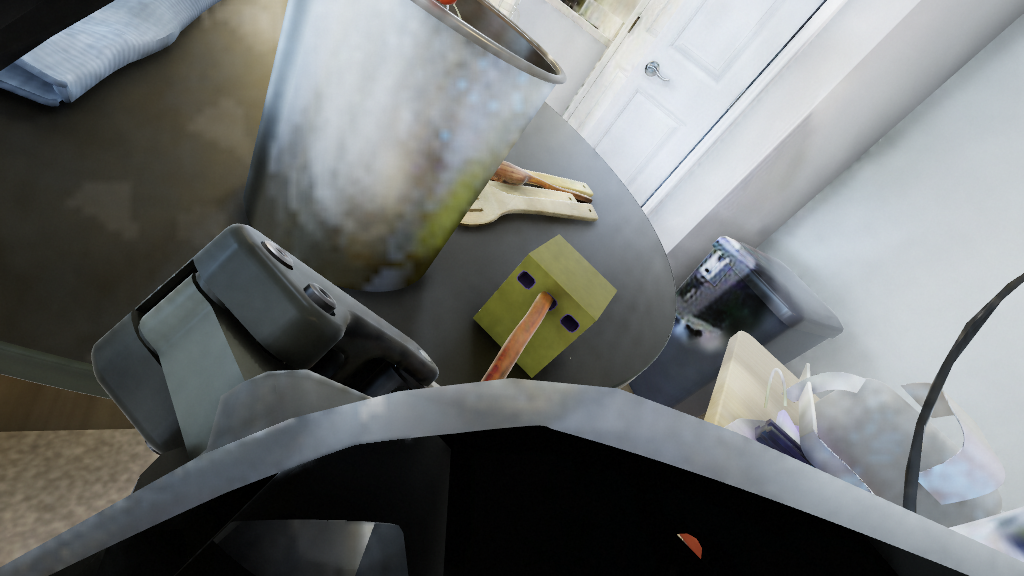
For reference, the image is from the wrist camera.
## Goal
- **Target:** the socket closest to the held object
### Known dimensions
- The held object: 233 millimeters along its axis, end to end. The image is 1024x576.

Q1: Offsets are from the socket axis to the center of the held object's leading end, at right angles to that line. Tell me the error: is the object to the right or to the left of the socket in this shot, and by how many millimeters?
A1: To the left, 1.0 millimeters
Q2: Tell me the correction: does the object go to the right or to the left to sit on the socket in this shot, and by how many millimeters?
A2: To the right, 1.0 millimeters
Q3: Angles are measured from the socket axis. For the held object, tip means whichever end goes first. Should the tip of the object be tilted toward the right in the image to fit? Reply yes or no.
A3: yes
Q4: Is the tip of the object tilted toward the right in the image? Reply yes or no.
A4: no
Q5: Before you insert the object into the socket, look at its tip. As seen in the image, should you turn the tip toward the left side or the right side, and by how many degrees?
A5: The right side, 7 degrees
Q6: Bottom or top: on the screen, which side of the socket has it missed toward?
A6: top
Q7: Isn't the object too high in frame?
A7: Yes
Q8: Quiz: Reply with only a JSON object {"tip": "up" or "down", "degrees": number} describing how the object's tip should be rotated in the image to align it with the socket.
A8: {"tip": "down", "degrees": 2}
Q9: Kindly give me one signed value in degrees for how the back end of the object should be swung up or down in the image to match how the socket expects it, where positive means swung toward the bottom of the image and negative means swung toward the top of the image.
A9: -2°
